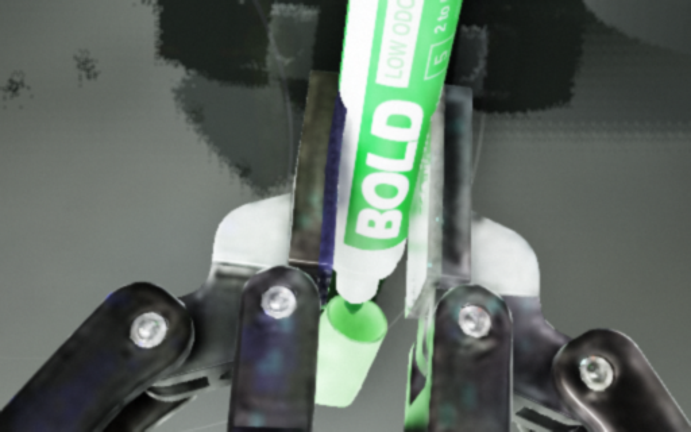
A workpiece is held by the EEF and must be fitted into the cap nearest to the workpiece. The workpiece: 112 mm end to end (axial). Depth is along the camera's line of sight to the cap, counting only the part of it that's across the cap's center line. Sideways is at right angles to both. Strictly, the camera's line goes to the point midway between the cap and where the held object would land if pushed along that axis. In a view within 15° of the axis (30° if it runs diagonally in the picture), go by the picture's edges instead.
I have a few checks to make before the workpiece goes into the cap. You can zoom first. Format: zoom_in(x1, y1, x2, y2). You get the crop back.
zoom_in(230, 220, 410, 400)
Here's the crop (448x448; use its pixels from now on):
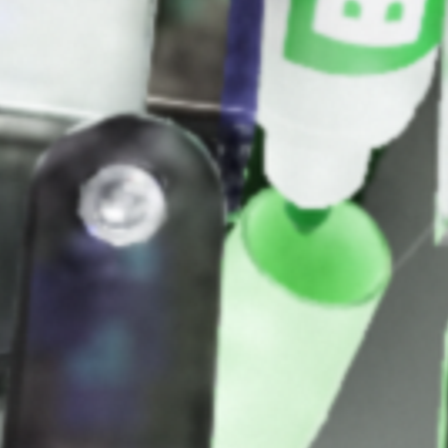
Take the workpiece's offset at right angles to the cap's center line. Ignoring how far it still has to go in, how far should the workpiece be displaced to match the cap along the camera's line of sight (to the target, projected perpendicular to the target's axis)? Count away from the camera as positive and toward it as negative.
+2 mm
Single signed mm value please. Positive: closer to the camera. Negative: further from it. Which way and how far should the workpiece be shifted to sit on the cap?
-2
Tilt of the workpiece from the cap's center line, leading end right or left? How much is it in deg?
11 degrees right
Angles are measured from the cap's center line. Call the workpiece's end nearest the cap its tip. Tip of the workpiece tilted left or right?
Right
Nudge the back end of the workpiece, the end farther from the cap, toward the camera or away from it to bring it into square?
Away from it
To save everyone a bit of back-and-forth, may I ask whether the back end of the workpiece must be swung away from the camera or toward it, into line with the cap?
Away
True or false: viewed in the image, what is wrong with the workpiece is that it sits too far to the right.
False
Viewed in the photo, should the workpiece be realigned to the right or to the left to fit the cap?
Right
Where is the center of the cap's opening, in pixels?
(316, 244)
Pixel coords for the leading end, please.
(304, 228)
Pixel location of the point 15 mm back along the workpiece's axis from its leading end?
(322, 119)
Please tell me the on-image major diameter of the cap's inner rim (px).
145
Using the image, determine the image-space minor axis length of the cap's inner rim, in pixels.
103
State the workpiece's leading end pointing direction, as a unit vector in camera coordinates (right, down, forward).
[-0.10, 0.71, 0.69]
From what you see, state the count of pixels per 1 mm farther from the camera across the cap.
7.6
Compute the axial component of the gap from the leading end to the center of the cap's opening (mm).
3
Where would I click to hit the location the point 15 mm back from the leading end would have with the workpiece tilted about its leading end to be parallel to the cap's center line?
(360, 119)
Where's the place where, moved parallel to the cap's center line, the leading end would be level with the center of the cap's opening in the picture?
(293, 250)
